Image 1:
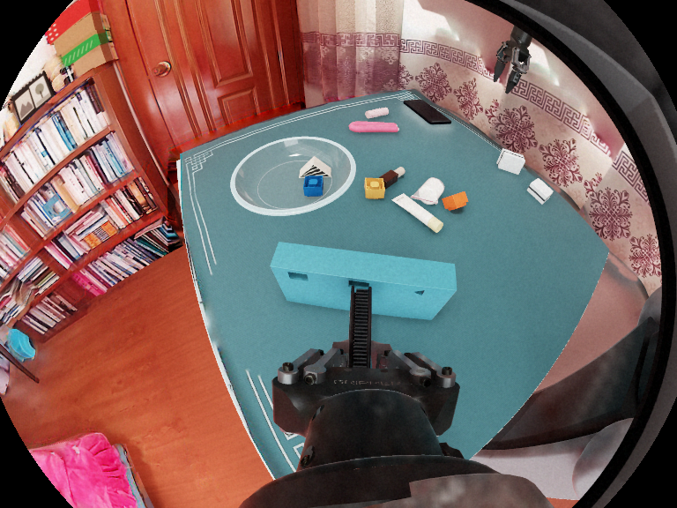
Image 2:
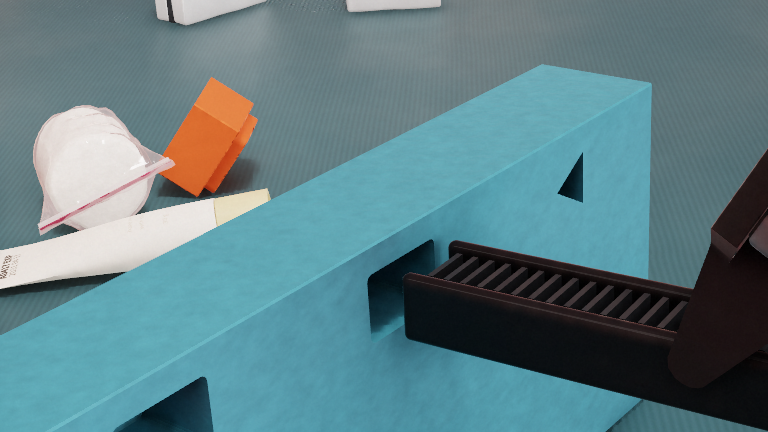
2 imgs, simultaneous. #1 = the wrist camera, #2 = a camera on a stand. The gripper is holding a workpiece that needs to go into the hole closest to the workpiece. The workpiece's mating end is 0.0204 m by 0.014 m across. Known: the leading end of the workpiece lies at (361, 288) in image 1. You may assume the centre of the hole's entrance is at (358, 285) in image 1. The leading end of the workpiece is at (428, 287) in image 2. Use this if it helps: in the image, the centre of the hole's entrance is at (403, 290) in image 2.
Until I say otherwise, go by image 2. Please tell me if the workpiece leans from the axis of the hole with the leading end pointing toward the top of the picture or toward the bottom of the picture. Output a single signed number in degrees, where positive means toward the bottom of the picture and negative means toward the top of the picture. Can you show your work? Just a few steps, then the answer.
Leading end at (428, 287)
50 mm back along its center line: (668, 343)
If it were straight, that would be at (655, 356)
The difference has a component of 16.2 px toward the top of the picture
At about 5.65 px/mm, that's 16.2 / 5.65 = 2.9 mm
Its rear end leans asin(2.9 / 50) = 3° that way, so its leading end points toward the bottom of the picture
Answer: +3

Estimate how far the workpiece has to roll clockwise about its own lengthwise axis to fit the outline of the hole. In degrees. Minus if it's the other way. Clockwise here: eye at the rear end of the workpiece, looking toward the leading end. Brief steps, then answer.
Across its leading end, its midline runs from (427, 255) to (429, 319)
Matched to the hole, that would run from (426, 255) to (430, 319)
So it's rolled about 1° clockwise
Answer: -1

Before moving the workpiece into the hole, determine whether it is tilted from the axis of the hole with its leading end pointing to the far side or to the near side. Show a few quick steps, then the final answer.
Leading end at (428, 287)
50 mm back along its center line: (668, 343)
If it were straight, that would be at (655, 356)
The difference has a component of 9.6 px to the far side
At about 2.35 px/mm, that's 9.6 / 2.35 = 4.1 mm
Its rear end leans asin(4.1 / 50) = 5° that way, so its leading end points to the near side
Answer: Near side

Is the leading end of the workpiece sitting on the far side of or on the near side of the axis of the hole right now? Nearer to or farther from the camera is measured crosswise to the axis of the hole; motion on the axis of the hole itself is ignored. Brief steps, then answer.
Image 2: leading end at (428, 287), hole at (403, 290)
Image 1: leading end at (361, 288), hole at (358, 285)
Let g be the gap along the axis, d the offset away from image 2's camera, and s the offset downward in image 2
s ≈ -1.9 mm
In image 2 it looks 4.6 mm out along the axis: 0.82 g + 0.57 d = 4.6
In image 1 it looks 3.0 mm across the axis (right is positive): 0.85 d - 0.53 s = 3.0
Solving: g = 4.0 mm, d = 2.3 mm
Answer: Far side
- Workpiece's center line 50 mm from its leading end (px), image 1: (359, 336)
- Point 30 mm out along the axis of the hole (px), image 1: (354, 312)
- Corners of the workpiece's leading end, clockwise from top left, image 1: (351, 285), (372, 286), (370, 292), (350, 291)
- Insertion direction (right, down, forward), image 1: [0.17, -0.82, 0.55]
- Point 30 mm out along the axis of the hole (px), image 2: (531, 329)
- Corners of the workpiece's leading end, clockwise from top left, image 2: (399, 275), (453, 236), (455, 299), (402, 341)
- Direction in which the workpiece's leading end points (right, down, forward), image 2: [-0.84, -0.17, 0.52]
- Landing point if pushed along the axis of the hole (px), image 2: (412, 283)
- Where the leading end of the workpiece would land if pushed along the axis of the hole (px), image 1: (361, 285)
